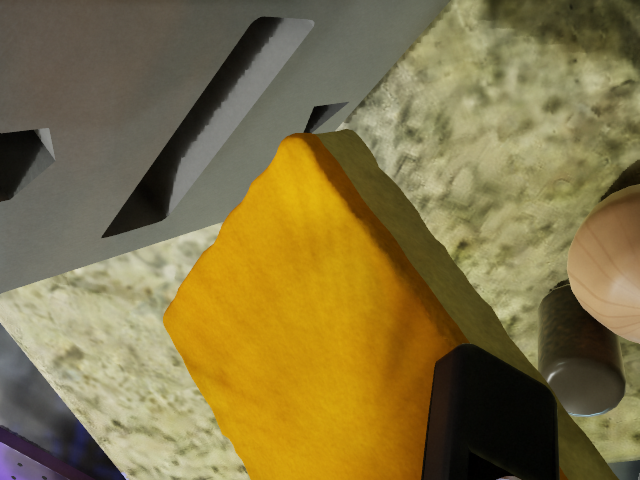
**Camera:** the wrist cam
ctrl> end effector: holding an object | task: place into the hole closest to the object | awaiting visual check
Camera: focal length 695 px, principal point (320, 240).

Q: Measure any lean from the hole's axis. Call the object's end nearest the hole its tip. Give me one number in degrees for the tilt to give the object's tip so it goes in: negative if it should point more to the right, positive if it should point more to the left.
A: +3°

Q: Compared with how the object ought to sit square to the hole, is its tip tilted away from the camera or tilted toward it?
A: Away from the camera

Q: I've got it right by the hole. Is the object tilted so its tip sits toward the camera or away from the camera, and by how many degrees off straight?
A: Tip away from the camera, 7°

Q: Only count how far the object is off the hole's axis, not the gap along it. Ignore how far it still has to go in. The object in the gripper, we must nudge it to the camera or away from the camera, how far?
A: To the camera, 2.7 mm.

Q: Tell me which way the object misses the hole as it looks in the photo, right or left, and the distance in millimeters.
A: Left, 4.9 millimeters

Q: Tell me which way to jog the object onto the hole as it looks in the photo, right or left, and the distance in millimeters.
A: Right, 4.9 millimeters

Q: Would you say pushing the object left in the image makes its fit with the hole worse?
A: Yes

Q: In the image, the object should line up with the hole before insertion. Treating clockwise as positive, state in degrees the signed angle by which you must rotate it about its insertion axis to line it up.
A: +5°
